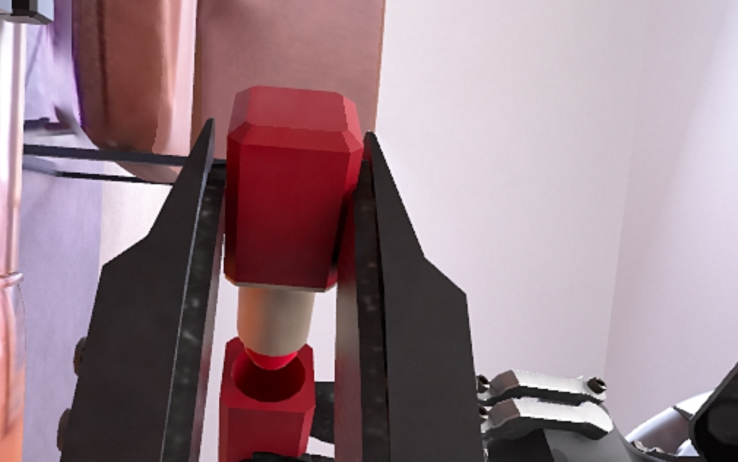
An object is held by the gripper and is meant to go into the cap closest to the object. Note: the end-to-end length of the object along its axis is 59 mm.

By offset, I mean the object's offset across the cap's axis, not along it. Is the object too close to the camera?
No.
